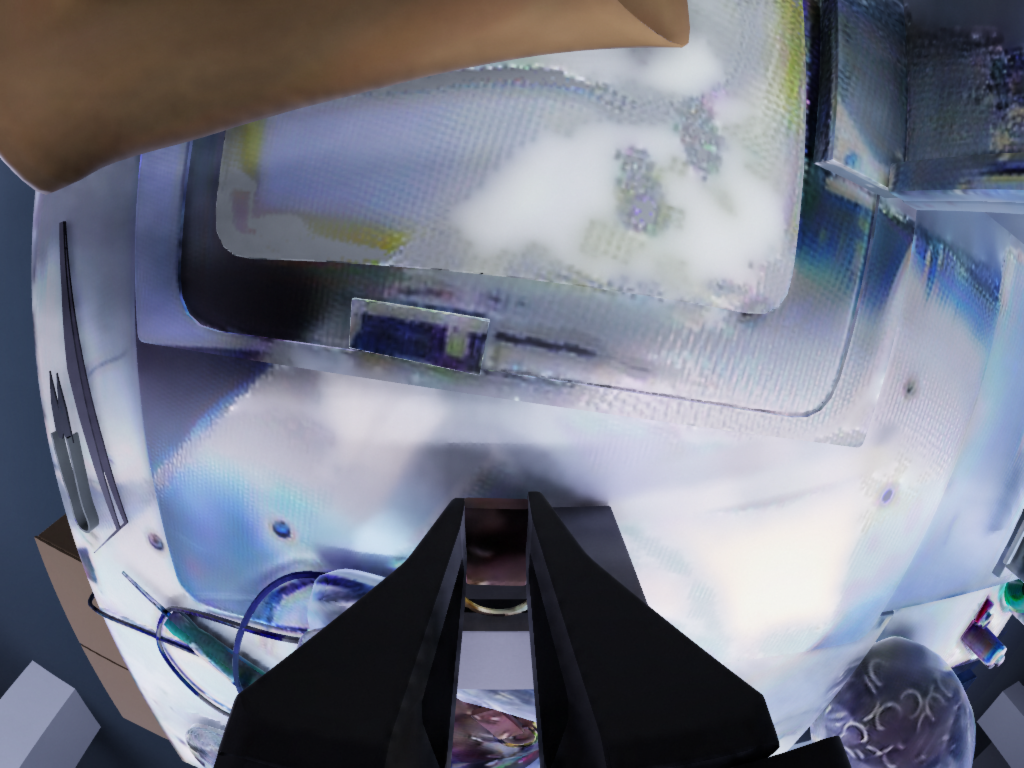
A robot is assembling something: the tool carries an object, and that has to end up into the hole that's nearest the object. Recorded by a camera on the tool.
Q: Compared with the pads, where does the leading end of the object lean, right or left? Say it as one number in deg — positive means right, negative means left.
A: 1
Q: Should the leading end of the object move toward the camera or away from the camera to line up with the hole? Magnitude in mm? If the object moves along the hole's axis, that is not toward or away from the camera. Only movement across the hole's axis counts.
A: Away, 4.4 mm
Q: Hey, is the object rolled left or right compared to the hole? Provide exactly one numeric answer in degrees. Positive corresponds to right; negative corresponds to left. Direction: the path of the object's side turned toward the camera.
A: -2
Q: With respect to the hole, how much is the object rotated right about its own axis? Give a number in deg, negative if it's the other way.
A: -2
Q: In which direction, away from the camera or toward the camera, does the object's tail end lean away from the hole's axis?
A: Toward
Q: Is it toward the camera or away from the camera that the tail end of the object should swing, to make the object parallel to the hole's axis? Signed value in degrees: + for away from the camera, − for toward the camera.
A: 12
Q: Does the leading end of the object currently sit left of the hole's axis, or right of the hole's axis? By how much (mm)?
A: Right, 0.1 mm
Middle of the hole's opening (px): [496, 605]
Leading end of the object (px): [497, 615]
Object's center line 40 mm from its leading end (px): [496, 523]
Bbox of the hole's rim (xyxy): [452, 598, 541, 612]
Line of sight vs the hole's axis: 46°
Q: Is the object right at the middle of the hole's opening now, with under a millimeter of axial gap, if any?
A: Yes
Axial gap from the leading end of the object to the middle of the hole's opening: 0.3 mm
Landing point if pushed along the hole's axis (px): [497, 615]
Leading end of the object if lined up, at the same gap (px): [496, 605]
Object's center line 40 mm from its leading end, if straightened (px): [495, 502]
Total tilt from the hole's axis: 12°
